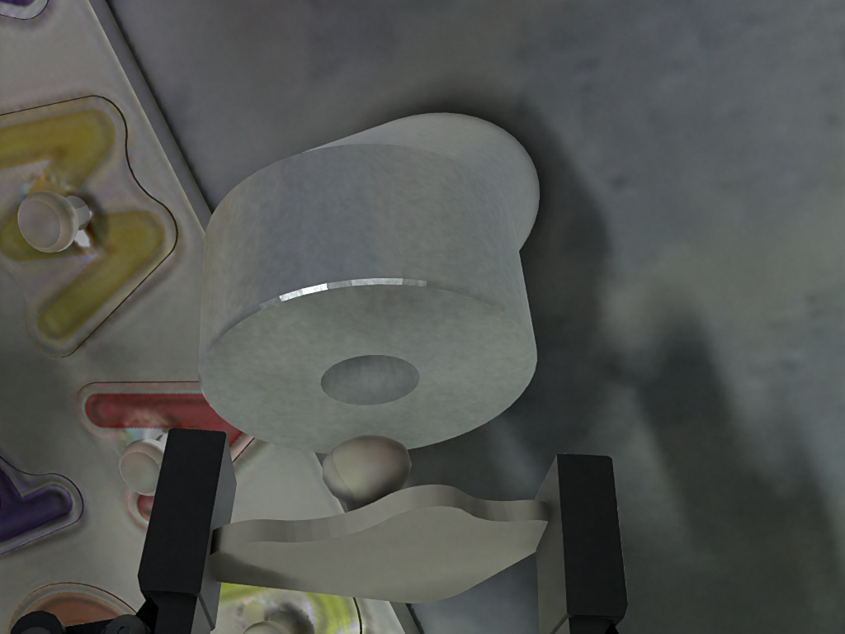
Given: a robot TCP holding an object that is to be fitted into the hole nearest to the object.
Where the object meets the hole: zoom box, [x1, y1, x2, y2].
[180, 264, 550, 634]
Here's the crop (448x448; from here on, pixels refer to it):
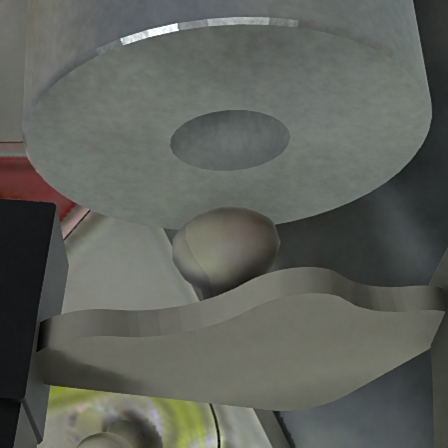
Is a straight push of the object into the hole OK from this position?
Not yet. Tilt the object's tail end 5.4° left, pivoting on its leading end. Move the object 2 mm right and 4 mm to the far side. Then push it straight in.
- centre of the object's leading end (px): [221, 220]
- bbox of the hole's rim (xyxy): [170, 110, 290, 170]
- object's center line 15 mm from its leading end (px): [241, 340]
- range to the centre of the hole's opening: 14.9 cm
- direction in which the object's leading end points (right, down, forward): [-0.18, -0.80, 0.57]
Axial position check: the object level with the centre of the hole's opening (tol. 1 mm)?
no
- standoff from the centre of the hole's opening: 13 mm
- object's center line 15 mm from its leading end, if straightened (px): [228, 342]
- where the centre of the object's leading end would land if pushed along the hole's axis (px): [215, 127]
